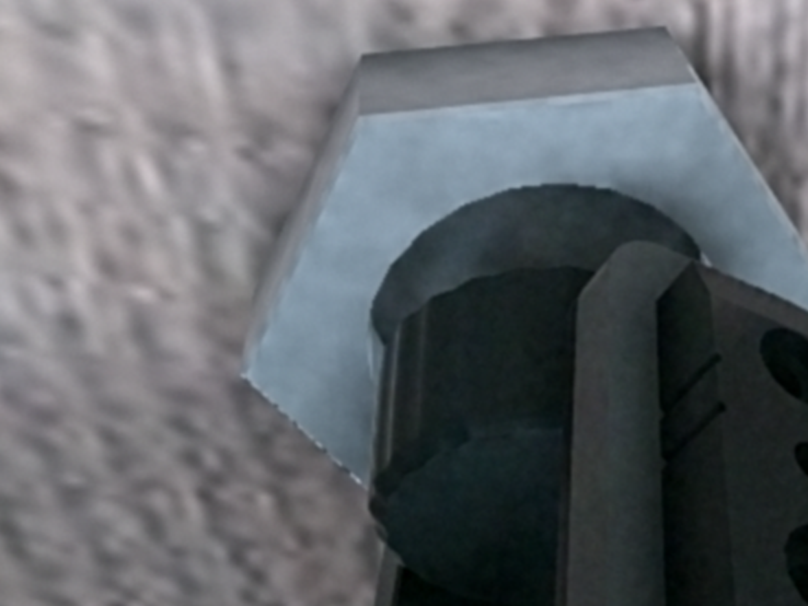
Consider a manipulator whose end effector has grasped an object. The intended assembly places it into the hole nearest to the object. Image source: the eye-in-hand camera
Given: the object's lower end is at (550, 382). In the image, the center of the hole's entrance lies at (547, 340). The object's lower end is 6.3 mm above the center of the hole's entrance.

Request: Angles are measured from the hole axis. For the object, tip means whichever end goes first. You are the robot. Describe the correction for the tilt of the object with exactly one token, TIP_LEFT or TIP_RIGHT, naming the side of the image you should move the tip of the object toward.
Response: TIP_LEFT
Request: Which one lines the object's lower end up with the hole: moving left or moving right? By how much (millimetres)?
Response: right, 1 mm
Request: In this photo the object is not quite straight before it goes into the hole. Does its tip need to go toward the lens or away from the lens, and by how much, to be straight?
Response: Away from the lens, 13°
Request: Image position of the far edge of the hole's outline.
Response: (573, 470)
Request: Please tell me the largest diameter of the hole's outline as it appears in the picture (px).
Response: 359 px
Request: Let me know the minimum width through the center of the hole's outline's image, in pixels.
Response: 288 px
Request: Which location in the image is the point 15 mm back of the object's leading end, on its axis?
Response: (553, 525)
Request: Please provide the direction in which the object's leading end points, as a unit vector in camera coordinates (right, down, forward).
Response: [-0.04, -0.70, 0.71]
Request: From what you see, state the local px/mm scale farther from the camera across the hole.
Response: 8.3
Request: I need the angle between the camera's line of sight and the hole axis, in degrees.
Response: 37°
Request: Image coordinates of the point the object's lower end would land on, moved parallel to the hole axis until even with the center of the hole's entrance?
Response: (543, 342)
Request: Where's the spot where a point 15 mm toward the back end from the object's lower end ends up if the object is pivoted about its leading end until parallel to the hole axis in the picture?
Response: (572, 496)
